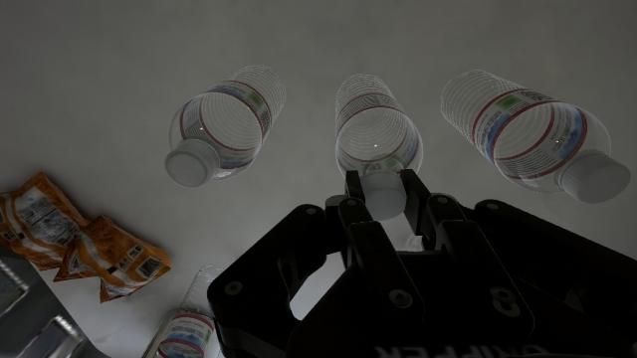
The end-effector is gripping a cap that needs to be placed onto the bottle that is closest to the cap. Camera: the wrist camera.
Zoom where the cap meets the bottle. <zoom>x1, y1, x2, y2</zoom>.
<zoom>320, 120, 440, 240</zoom>
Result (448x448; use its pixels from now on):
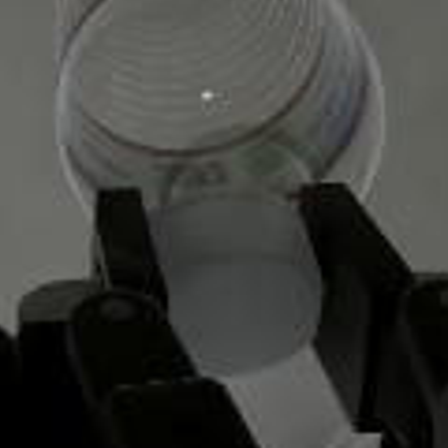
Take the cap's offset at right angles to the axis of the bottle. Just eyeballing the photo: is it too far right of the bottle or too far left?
It's too far left.
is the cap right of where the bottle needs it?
no
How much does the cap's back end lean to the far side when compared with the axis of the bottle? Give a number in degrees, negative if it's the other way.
9.6
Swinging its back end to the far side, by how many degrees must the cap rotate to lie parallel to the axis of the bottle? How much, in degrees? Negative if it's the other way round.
-9.6
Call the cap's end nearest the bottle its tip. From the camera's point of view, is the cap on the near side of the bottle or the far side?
The near side.
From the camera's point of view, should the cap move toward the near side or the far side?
Toward the far side.
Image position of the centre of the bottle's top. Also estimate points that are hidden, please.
(241, 205)
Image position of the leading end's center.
(216, 252)
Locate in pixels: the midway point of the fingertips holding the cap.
(214, 239)
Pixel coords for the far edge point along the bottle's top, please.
(260, 274)
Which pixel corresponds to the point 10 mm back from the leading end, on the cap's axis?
(227, 297)
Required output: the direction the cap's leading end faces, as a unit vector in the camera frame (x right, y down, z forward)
[0.00, -0.64, 0.77]
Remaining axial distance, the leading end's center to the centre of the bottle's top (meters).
0.0163 m
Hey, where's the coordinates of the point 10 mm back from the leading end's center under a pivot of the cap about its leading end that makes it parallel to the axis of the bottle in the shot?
(225, 288)
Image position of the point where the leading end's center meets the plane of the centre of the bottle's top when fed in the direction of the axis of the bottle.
(203, 201)
